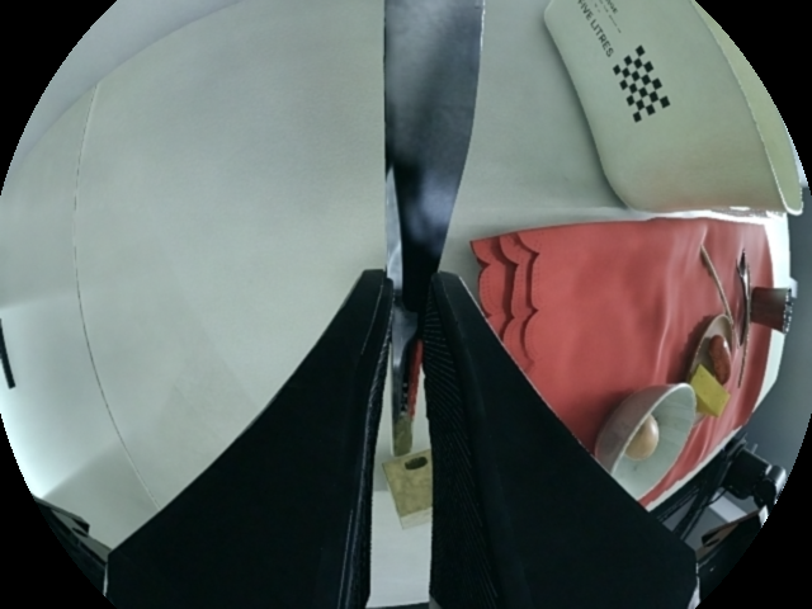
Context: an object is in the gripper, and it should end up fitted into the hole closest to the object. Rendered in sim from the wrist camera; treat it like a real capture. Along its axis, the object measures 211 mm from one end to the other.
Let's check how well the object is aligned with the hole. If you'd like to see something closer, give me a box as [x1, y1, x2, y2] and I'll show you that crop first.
[340, 380, 470, 510]
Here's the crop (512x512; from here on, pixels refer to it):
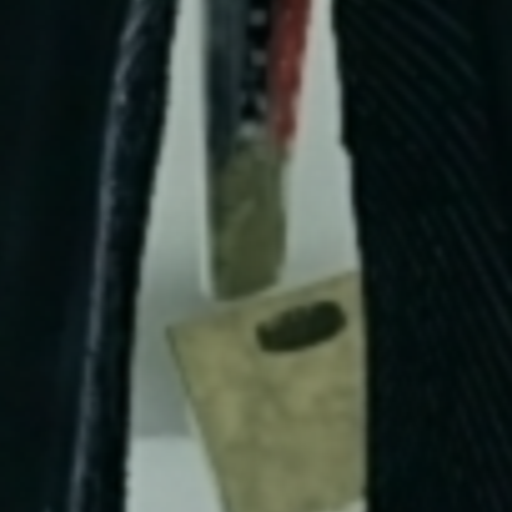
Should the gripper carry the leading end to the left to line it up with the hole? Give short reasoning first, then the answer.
Leading end at [242, 287], hole at [301, 327]
Gap along the axis ≈ 22.3 mm
Pushed straight in, it lands at [248, 346]
Its miss has a component of 53.7 px to the left
Scale that way ≈ 6.54 px/mm
Offset = 53.7 / 6.54 = 8.2 mm
=> No
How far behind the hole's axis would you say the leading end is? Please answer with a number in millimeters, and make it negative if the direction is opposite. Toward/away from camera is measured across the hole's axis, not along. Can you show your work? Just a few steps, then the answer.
Leading end at [242, 287], hole at [301, 327]
Gap along the axis ≈ 22.3 mm
Pushed straight in, it lands at [248, 346]
Its miss has a component of 17.5 px toward the viewer
Scale that way ≈ 5.72 px/mm
Offset = 17.5 / 5.72 = 3.1 mm
=> -3.1
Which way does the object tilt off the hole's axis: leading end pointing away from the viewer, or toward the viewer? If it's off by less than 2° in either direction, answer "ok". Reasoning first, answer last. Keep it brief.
If it were straight, the object would be seen about 25° from end-on
It's seen about 18° from end-on
Its back end leans 25 - 18 = 7° toward the viewer, so its leading end points away from the viewer
=> Away
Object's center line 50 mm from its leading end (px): [252, 135]
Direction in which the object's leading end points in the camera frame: [-0.03, 0.74, 0.68]
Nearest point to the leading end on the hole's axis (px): [301, 266]
